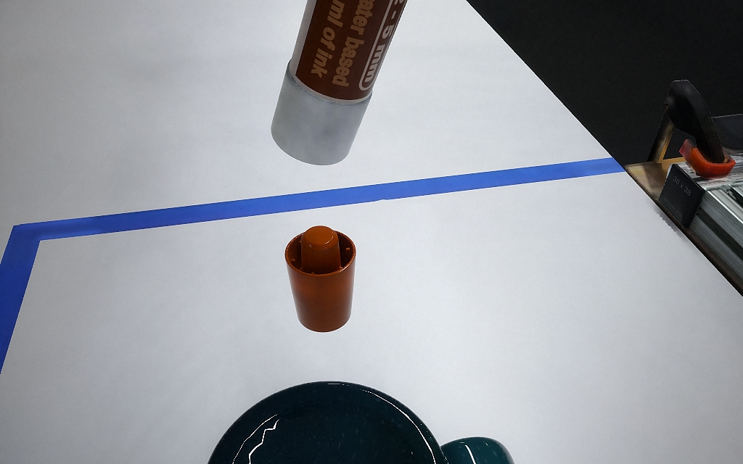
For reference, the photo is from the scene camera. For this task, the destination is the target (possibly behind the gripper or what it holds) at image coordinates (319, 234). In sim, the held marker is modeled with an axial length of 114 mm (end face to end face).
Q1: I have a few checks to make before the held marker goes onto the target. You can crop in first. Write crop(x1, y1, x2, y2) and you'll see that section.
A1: crop(170, 0, 460, 290)
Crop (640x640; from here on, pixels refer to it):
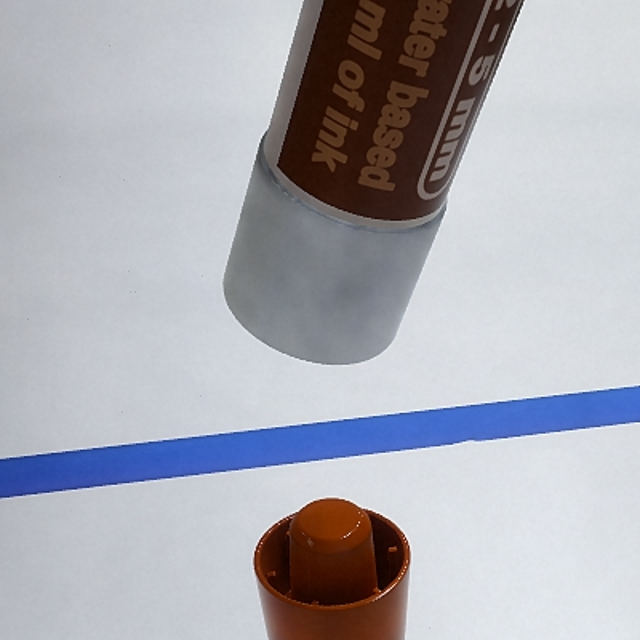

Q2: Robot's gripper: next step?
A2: Tilt the held marker's rear end 17° to the left and 7° away from the viewer, pivoting on its leading end. Move the held marker 1.7 mm toward the viewer. Then guide it straight on.
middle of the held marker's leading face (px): (311, 304)
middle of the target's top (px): (330, 518)
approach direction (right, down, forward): [-0.01, 0.76, 0.65]
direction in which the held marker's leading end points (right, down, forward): [-0.32, 0.66, 0.68]
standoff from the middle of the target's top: 26.7 mm
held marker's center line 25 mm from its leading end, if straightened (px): (295, 59)
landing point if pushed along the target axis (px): (323, 508)
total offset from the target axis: 1.9 mm
